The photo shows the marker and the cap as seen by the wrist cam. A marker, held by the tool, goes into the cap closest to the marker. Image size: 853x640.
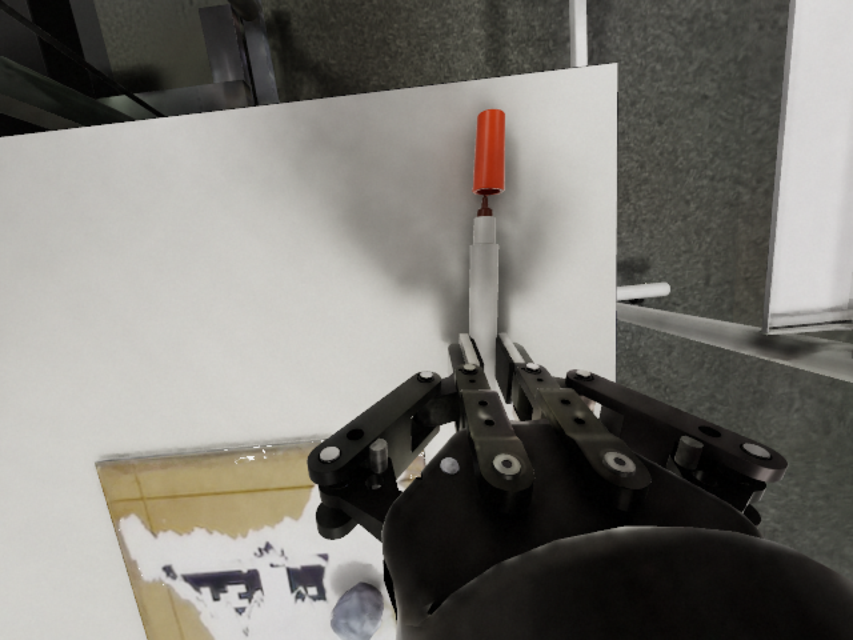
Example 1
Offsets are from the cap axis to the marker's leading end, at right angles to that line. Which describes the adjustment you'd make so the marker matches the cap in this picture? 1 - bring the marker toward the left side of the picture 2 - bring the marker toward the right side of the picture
2
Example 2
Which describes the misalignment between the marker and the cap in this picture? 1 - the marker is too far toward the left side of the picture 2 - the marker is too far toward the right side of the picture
1
